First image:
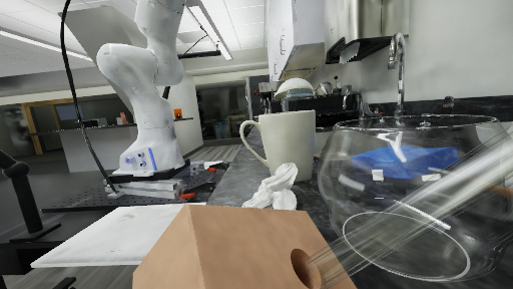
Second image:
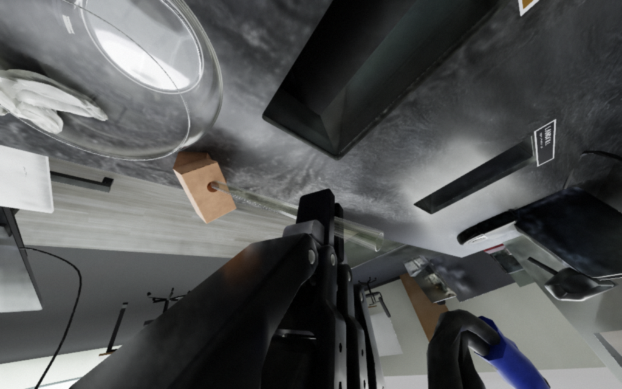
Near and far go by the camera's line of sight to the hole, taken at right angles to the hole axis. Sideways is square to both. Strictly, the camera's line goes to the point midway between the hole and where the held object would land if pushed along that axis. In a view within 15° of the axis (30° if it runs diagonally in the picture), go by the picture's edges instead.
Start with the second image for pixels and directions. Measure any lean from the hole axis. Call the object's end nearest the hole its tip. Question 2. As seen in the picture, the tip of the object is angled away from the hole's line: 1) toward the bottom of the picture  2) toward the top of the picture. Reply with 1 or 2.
1

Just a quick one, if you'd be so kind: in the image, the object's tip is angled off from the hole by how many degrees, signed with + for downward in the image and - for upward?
+4°

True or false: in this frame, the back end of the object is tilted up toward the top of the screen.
True

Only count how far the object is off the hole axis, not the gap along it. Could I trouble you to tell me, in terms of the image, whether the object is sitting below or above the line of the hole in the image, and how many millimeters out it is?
Above, 4 mm
